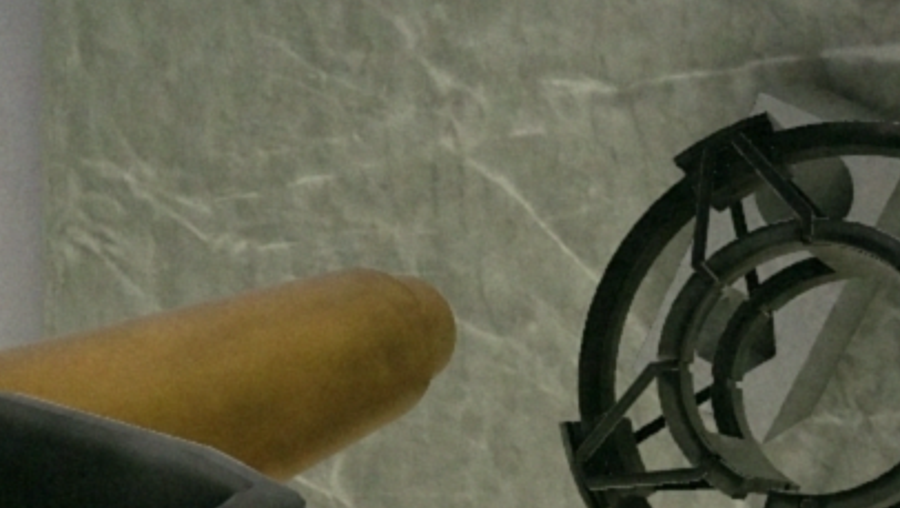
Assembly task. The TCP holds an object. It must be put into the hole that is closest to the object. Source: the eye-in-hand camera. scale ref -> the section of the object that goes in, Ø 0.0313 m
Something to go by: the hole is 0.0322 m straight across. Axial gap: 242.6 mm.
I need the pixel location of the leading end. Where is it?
(403, 330)
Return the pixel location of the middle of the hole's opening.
(803, 191)
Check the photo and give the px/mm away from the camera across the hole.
3.1
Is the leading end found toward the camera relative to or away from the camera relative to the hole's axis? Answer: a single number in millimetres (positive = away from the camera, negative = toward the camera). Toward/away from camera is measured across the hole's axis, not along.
-0.1
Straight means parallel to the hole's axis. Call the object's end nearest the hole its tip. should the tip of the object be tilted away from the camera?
no
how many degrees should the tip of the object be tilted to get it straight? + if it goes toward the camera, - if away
+10°
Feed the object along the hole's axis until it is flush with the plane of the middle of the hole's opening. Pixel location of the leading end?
(807, 206)
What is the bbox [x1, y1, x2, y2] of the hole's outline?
[754, 142, 853, 240]
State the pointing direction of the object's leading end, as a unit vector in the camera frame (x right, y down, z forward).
[0.48, -0.15, 0.86]
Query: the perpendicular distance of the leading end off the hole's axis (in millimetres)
4.9 mm
